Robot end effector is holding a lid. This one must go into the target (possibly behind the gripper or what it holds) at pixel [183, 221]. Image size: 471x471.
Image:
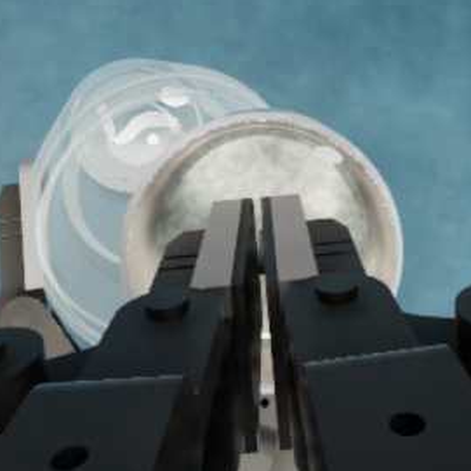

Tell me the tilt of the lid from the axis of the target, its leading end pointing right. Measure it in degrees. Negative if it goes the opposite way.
+14

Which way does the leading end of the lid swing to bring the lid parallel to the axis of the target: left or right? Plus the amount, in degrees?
14 deg left

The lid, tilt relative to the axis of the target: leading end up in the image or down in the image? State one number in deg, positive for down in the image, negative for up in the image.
-1

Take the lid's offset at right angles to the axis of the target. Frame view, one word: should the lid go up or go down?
down

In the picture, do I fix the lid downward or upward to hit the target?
Fix it downward in the picture.

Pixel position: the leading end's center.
(263, 220)

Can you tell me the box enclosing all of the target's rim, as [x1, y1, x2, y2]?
[50, 97, 302, 346]

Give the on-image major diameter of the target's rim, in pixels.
260

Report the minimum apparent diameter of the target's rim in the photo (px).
242

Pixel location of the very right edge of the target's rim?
(304, 213)

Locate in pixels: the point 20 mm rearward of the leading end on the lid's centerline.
(262, 251)

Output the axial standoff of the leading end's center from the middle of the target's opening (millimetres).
8.2

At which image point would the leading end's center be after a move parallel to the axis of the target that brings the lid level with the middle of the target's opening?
(254, 211)

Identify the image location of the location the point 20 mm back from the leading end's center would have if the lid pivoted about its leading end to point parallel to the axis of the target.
(289, 247)
